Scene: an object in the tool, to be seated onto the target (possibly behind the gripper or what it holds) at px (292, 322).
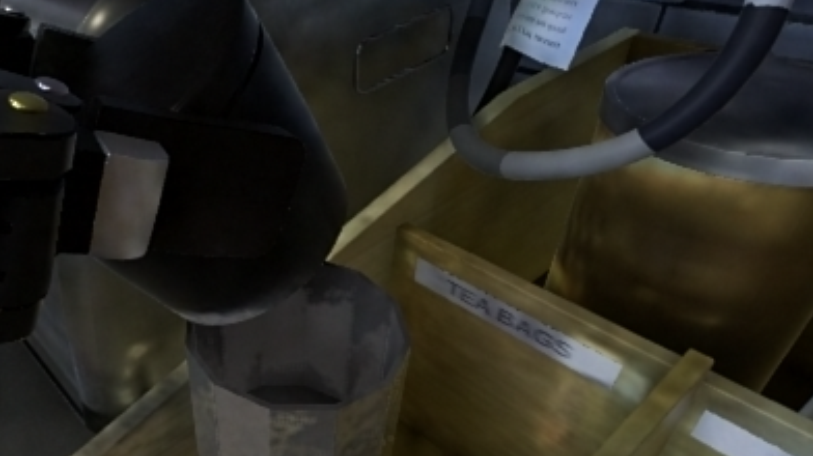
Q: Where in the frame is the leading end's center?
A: (248, 236)
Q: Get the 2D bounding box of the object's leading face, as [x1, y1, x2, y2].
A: [163, 155, 350, 327]
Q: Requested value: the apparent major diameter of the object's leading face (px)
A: 215
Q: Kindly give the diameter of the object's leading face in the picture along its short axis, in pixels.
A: 134
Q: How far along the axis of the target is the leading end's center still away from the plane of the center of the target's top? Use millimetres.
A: 12.5 mm
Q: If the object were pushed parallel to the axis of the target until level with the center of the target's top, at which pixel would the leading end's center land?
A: (250, 276)
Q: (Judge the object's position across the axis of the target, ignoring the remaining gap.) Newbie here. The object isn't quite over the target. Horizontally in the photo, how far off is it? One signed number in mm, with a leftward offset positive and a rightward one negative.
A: +9.6 mm
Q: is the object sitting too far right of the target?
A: no
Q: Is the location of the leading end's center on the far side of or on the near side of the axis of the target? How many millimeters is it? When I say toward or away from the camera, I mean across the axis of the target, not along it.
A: 16.3 mm to the far side
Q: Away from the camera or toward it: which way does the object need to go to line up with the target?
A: toward
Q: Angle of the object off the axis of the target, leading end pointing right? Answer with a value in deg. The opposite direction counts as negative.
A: 29
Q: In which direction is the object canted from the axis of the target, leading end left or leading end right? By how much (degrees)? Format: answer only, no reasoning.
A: 29° right
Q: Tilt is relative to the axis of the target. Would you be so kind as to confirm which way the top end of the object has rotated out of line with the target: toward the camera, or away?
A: Toward
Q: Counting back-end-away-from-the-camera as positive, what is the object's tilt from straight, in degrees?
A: -10 degrees
